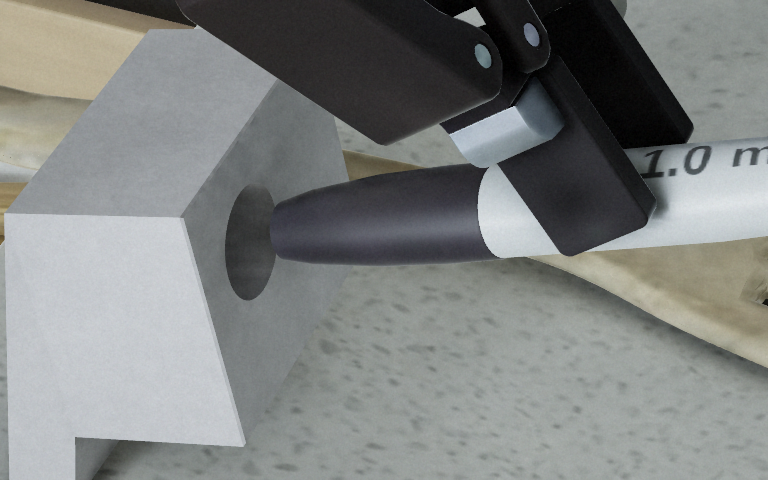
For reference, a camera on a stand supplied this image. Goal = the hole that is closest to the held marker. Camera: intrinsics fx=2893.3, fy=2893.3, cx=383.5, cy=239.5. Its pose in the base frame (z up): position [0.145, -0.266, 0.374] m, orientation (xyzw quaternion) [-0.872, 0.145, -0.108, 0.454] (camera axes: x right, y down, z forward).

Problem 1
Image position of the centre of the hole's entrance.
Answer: [251, 241]

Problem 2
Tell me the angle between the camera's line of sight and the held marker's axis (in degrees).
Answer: 59°

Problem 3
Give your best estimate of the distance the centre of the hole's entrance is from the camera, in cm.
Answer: 62.1 cm

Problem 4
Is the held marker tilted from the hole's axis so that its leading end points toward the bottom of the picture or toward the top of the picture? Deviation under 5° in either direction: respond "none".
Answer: Down

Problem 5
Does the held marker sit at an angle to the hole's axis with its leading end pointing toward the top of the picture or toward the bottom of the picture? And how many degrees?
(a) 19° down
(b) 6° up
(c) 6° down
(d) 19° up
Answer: c

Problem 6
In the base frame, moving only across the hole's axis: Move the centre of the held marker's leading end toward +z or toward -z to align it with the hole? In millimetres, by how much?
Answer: -z, 3.8 mm

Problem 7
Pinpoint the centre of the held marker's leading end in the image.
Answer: [284, 230]

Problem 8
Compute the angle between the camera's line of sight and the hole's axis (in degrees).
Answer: 65°

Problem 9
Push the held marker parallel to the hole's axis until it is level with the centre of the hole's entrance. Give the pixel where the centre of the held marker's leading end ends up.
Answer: [245, 229]

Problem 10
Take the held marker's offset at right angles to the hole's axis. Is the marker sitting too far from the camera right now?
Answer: No

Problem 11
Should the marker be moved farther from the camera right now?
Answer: Yes

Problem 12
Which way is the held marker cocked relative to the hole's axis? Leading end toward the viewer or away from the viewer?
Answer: Away

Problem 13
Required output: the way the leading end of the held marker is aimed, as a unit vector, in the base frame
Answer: [-0.67, 0.63, -0.39]

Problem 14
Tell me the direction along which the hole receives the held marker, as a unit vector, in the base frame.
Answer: [-0.73, 0.63, -0.25]

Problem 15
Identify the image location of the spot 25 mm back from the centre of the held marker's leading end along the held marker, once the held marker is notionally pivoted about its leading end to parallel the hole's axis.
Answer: [393, 233]

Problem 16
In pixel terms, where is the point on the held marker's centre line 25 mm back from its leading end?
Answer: [387, 220]

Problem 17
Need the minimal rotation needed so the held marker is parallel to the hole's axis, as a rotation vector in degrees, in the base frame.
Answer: [5, 7, 2]

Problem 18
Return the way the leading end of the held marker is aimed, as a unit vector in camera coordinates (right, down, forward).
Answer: [-0.87, 0.08, 0.48]
